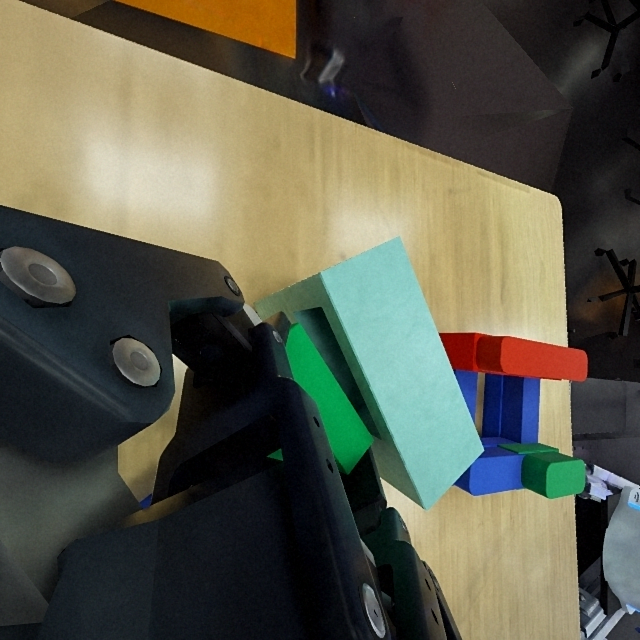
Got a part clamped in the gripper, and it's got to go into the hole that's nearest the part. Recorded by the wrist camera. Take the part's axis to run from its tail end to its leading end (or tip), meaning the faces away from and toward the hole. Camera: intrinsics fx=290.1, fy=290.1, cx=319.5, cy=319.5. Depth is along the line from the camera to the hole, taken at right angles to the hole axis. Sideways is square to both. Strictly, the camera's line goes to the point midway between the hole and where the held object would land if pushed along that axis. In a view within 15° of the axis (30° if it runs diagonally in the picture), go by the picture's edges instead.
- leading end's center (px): [318, 383]
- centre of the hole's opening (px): [334, 371]
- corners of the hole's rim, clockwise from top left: [292, 312], [321, 306], [382, 440], [344, 420]
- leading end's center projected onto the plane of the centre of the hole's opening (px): [336, 371]
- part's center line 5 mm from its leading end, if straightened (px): [310, 388]
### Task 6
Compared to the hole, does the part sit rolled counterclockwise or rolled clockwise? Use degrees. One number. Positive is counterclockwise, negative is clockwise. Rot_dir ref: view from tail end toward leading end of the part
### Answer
1
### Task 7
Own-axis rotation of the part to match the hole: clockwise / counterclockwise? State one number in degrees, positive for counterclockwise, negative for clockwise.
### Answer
-1
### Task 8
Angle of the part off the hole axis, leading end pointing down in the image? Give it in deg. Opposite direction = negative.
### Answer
-10
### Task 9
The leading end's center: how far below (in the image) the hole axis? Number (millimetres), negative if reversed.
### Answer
0.6
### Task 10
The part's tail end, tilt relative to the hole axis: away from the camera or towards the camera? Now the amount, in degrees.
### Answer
7° towards
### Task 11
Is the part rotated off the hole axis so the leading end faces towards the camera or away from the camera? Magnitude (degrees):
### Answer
7° away
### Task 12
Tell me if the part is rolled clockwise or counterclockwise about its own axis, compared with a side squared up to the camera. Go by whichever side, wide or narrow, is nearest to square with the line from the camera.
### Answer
clockwise
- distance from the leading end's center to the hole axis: 2.0 mm
